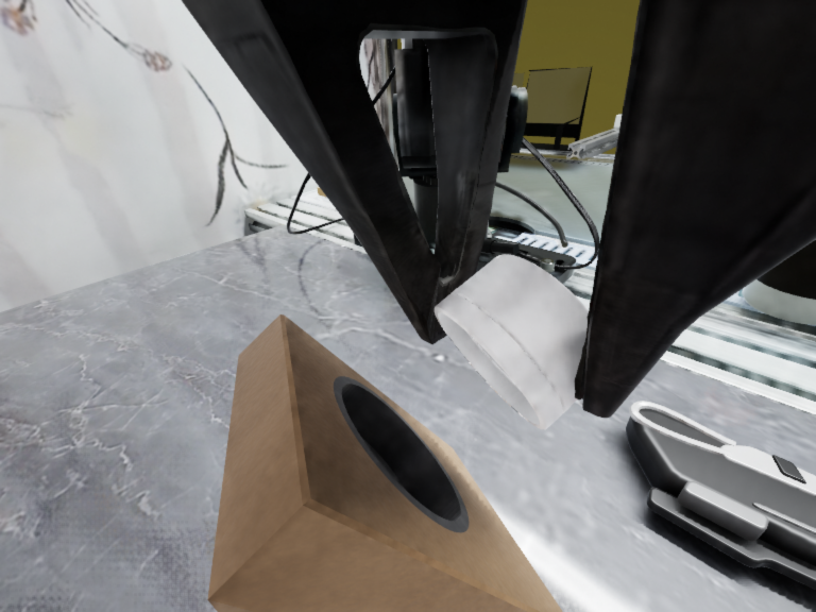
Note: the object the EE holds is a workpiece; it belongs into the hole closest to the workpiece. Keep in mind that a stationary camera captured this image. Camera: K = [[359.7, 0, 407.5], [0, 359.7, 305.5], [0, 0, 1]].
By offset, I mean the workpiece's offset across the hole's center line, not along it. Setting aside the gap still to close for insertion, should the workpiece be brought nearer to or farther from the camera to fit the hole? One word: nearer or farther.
farther
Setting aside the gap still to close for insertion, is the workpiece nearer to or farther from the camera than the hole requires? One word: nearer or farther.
nearer
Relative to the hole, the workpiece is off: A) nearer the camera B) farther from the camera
A
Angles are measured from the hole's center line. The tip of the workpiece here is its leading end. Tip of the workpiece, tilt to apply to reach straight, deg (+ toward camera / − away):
-5°
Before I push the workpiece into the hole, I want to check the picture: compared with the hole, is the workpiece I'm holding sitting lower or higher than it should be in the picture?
lower
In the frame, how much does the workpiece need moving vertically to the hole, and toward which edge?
0.7 mm, toward the top edge
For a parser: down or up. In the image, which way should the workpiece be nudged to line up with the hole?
up
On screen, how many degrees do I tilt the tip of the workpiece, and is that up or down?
3°, down
